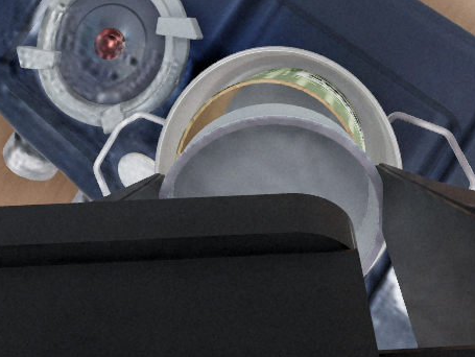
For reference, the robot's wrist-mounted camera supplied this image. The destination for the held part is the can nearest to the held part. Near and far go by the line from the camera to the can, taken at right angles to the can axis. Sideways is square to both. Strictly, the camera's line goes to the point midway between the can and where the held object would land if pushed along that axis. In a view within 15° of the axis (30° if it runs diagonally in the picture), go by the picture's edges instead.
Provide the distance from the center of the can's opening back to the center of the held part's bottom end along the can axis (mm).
14.2 mm
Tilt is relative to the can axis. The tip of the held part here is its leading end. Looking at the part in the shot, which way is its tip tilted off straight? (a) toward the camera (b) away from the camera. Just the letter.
a
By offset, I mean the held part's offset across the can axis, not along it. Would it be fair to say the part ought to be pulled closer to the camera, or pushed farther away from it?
pushed
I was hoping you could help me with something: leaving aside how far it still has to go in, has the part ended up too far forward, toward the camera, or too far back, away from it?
forward
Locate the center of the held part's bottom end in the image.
(271, 193)
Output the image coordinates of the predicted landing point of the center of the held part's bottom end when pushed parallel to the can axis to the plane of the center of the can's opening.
(278, 179)
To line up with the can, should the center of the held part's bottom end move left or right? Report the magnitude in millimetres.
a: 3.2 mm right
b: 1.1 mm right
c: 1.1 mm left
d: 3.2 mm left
d
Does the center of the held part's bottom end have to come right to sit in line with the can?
no
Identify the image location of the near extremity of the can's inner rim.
(313, 95)
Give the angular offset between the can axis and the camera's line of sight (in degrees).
18°
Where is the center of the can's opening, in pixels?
(266, 179)
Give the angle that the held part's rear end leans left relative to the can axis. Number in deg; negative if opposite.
-20
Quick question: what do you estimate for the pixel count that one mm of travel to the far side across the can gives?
3.2
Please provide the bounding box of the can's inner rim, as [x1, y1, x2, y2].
[177, 82, 362, 284]
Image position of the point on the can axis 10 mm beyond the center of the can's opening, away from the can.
(261, 189)
